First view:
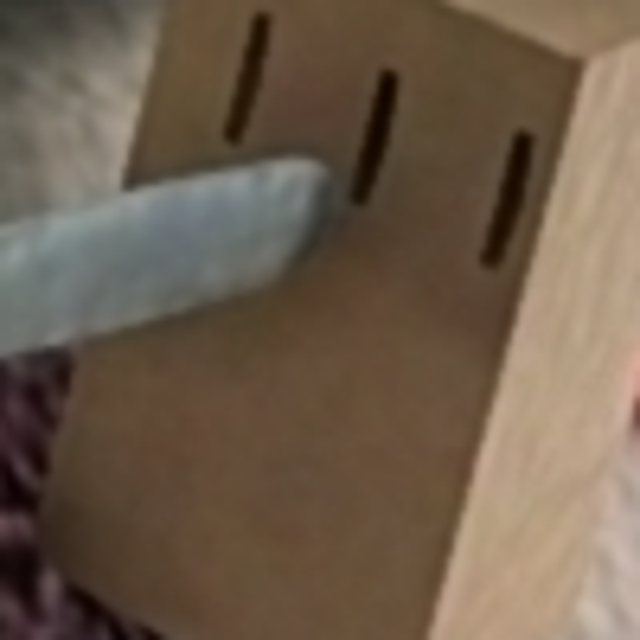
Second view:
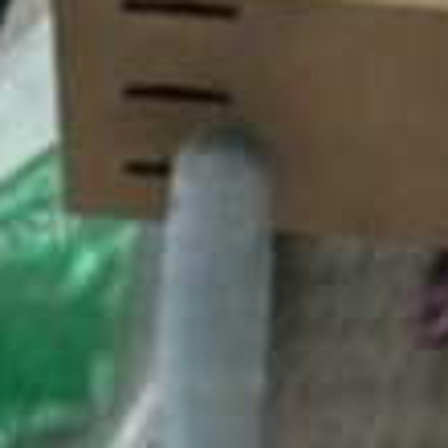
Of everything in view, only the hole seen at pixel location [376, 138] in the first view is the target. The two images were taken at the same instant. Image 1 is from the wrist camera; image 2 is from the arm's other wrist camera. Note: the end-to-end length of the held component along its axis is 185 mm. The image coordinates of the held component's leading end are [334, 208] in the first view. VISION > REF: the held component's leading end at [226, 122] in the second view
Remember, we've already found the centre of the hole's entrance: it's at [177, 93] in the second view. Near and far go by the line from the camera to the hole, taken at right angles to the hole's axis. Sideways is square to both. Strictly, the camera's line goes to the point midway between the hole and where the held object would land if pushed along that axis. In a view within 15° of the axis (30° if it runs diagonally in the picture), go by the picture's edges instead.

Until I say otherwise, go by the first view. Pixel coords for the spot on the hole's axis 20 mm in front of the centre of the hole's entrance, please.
[270, 183]
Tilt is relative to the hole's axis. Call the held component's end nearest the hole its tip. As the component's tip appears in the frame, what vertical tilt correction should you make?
Tip tilted up
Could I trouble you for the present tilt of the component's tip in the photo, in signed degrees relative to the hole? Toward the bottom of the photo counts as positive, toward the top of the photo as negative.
+6°
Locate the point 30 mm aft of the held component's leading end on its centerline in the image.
[117, 263]
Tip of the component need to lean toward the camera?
No
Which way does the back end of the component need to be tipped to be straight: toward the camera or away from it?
The back end needs to be tipped toward the camera.
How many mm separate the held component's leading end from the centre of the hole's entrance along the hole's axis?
4.2 mm
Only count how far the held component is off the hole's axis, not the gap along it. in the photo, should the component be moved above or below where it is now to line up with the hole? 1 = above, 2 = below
1
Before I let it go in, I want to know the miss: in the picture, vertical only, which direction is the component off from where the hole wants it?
Down
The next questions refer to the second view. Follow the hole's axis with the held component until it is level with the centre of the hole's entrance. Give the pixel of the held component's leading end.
[227, 100]
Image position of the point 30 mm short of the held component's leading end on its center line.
[213, 331]
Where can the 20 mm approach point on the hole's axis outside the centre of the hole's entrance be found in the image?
[164, 208]
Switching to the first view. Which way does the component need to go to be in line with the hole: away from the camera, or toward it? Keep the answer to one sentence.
It needs to go toward the camera.
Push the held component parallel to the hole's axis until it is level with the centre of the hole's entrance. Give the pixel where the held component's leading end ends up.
[355, 198]
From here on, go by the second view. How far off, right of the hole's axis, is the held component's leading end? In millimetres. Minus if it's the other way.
6.6
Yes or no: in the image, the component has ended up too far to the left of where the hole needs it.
No
